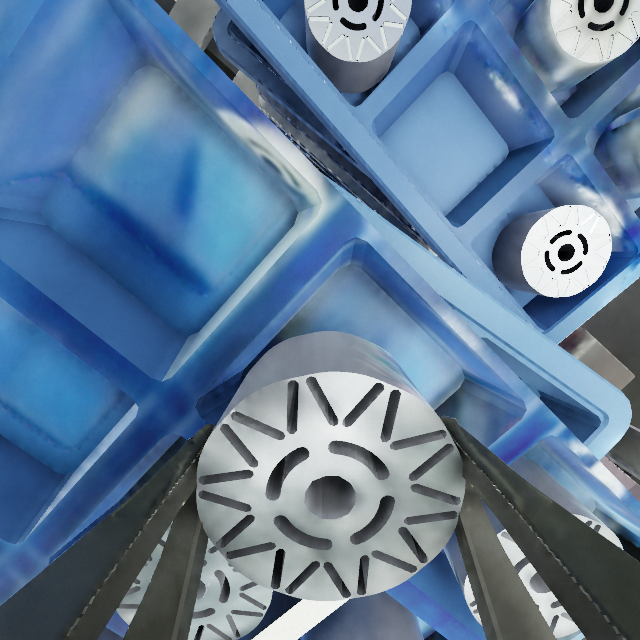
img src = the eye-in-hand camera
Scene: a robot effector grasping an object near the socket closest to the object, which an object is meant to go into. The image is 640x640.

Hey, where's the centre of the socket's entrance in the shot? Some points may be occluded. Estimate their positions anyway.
(362, 409)

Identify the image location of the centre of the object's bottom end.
(326, 418)

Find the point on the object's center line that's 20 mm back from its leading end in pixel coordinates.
(328, 449)

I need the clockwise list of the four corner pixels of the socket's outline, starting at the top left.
(356, 229), (533, 410), (367, 549), (188, 408)

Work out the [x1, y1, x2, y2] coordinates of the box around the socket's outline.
[188, 229, 533, 549]

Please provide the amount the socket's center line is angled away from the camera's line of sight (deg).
30

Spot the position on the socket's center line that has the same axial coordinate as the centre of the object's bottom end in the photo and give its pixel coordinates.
(363, 413)

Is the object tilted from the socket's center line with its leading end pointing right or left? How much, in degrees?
0 degrees

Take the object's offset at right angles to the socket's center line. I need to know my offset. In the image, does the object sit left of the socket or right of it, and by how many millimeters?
Left of it, 15.6 mm

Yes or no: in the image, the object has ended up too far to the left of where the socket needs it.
Yes
